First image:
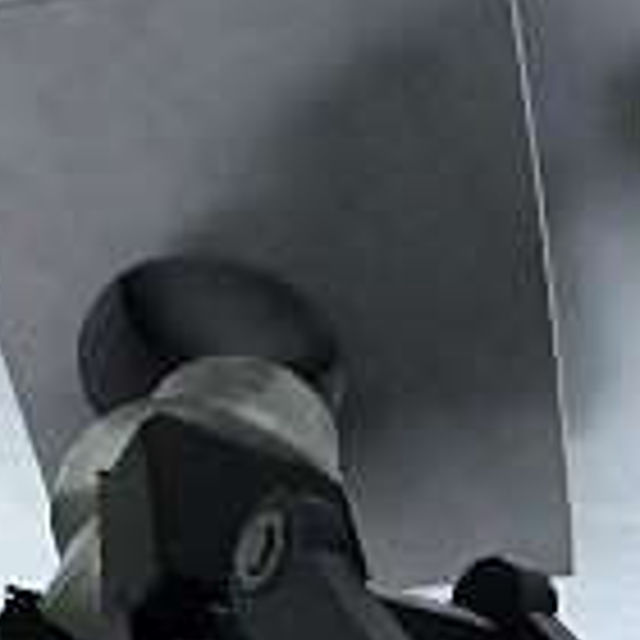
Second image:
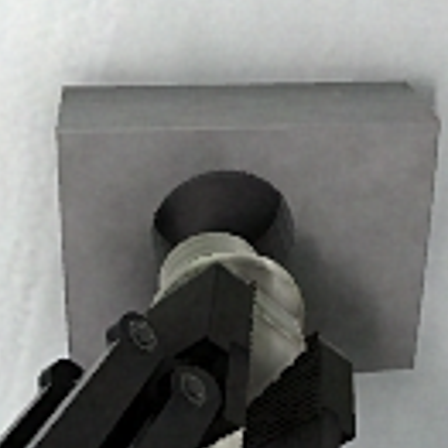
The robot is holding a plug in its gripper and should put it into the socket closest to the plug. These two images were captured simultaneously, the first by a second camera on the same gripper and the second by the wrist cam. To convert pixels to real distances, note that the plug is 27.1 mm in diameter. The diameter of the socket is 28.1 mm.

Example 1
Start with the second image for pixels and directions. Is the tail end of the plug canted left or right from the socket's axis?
Right
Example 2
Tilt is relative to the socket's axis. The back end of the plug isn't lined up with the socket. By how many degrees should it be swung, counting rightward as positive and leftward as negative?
-5°
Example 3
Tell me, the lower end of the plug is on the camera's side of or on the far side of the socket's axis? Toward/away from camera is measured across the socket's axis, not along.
Far side
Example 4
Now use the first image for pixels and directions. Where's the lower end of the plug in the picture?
(242, 438)
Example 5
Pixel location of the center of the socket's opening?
(207, 374)
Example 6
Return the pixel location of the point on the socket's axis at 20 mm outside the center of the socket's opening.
(161, 490)
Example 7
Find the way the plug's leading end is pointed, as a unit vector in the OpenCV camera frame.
[0.24, -0.30, 0.92]
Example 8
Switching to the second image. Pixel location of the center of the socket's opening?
(223, 236)
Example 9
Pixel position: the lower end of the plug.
(210, 275)
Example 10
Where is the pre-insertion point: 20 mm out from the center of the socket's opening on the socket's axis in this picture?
(235, 287)
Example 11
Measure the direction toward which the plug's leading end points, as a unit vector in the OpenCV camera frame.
[-0.20, -0.25, 0.95]
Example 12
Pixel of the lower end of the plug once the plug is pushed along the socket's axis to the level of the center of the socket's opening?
(206, 257)
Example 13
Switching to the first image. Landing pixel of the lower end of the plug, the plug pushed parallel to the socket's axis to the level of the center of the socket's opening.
(255, 397)
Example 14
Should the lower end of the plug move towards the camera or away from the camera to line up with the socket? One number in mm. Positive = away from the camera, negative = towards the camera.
-1
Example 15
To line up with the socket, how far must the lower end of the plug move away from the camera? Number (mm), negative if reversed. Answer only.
-1
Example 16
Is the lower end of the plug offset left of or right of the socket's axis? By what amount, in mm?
6 mm right
